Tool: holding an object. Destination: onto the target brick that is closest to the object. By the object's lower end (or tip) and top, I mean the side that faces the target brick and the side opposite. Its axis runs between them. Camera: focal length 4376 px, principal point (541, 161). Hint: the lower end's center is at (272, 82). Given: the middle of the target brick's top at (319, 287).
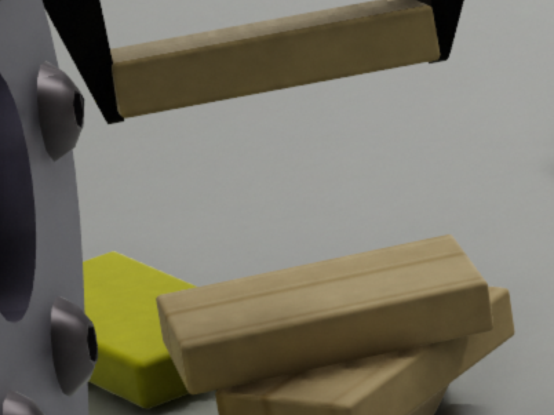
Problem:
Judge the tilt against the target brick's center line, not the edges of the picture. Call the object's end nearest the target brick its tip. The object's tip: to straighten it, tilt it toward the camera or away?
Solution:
Away, by 12°.
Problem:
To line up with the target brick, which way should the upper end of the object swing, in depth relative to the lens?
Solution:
Toward the lens
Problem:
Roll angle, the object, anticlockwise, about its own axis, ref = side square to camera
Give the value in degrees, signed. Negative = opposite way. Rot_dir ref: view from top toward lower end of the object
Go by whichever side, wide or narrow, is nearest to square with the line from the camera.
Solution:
6
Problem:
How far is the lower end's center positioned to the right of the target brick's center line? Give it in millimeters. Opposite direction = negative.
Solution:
-1.8
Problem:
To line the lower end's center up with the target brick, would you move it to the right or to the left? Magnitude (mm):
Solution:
1.8 mm right
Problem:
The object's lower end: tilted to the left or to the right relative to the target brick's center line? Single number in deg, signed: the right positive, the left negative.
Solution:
1
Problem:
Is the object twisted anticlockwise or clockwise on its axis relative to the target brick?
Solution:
Clockwise
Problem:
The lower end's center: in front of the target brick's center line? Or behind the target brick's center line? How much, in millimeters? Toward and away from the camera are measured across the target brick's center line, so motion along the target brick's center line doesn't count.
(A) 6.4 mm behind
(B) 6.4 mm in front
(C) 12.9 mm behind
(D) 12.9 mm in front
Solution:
B
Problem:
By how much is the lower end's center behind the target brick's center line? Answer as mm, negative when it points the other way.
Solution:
-6.4
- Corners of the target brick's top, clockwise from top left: (152, 294), (453, 231), (490, 281), (179, 347)
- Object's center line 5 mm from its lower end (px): (265, 43)
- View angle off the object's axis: 84 deg
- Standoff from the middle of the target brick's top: 30.2 mm
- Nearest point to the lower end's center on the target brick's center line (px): (284, 65)
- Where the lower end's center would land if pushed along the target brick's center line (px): (308, 307)
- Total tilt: 12 deg
